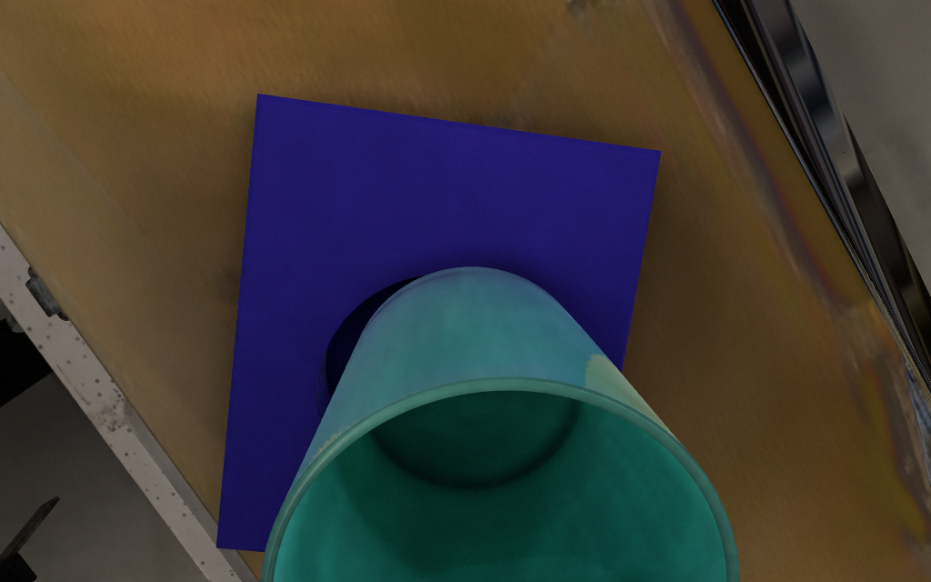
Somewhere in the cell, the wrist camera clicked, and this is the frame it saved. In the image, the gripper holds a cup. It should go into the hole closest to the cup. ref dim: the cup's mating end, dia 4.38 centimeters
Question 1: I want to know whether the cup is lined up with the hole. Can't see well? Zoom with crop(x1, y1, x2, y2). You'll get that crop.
crop(280, 72, 790, 582)
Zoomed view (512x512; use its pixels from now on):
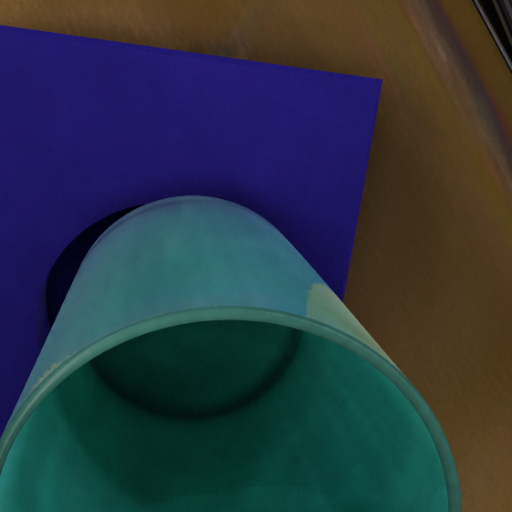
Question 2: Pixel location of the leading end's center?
(191, 310)
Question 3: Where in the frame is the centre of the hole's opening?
(163, 325)
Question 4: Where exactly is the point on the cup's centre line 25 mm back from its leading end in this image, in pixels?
(199, 365)
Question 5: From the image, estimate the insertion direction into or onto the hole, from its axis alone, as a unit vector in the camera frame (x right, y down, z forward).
[-0.07, -0.19, 0.98]
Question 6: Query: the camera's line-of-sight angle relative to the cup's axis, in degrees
19
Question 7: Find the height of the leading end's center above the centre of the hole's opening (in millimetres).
8
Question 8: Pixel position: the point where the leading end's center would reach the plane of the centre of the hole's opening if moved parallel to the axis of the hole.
(187, 297)
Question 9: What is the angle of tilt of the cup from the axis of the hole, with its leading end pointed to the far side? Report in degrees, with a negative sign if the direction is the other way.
-1
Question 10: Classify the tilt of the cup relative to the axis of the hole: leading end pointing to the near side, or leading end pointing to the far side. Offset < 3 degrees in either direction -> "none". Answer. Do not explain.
none
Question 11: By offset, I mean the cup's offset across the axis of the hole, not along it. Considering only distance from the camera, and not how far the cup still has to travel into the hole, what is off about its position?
It is too close to the camera
